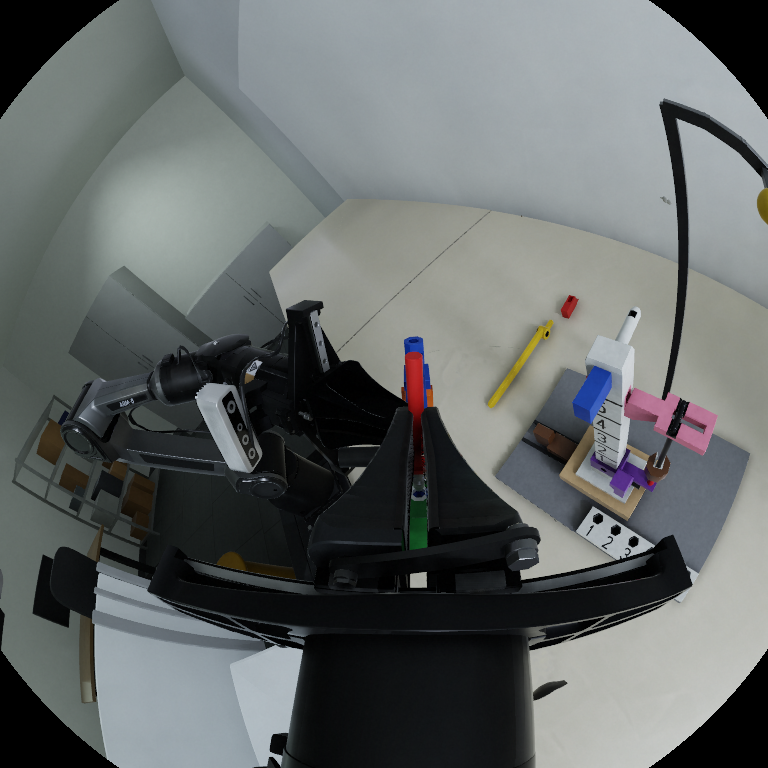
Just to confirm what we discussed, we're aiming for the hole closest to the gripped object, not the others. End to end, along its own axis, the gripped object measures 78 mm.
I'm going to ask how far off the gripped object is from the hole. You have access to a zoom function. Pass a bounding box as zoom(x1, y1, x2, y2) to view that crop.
zoom(380, 440, 480, 540)
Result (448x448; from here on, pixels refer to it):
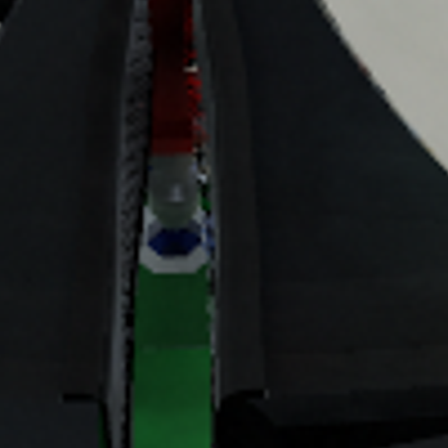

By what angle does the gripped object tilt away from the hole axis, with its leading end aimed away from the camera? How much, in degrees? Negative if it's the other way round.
0

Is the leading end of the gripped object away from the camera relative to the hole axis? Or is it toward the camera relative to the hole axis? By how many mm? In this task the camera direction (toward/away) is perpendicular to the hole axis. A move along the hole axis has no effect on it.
toward, 1.6 mm

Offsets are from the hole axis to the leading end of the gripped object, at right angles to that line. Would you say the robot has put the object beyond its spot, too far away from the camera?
No

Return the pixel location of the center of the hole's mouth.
(174, 235)

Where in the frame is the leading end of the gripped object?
(174, 220)

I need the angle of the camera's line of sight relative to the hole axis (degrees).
36°

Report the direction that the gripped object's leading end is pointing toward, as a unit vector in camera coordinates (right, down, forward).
[0.09, 0.82, 0.56]

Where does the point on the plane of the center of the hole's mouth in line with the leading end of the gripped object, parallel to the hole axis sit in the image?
(176, 246)

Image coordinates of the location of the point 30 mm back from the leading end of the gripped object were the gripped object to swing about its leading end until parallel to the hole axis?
(164, 43)
